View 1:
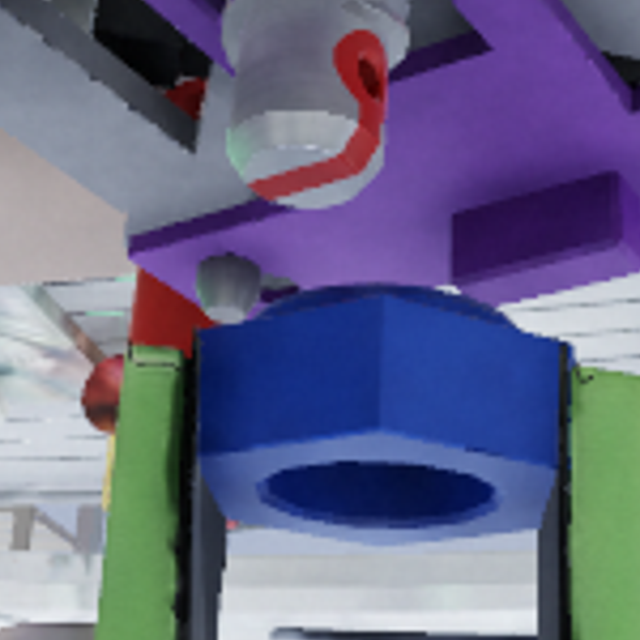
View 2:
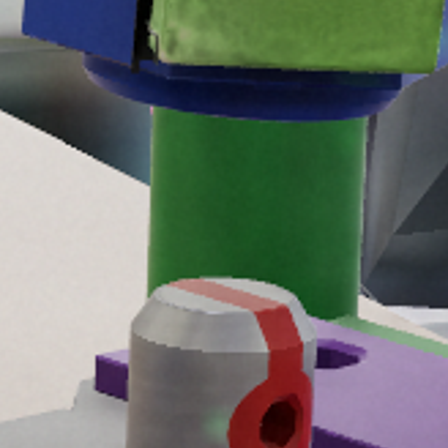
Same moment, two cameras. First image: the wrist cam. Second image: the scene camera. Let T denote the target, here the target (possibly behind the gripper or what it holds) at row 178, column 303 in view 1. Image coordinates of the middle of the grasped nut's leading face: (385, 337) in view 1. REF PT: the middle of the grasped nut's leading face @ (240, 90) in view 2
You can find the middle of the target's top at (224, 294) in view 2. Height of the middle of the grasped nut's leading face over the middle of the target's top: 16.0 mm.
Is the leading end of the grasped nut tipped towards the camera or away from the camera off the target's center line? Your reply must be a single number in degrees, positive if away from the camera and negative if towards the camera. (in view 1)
-3
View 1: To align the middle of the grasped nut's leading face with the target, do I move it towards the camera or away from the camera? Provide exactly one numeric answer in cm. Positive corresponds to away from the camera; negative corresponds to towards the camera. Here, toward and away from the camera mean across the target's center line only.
-0.21
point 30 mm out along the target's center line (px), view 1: (281, 461)
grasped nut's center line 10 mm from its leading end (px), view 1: (381, 436)
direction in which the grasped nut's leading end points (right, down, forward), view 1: [0.02, -0.87, 0.50]
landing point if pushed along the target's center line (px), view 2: (233, 268)
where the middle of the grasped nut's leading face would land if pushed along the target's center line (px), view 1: (391, 195)
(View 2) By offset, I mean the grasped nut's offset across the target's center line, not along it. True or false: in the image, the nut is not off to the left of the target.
True
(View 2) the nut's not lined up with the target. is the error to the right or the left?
to the right
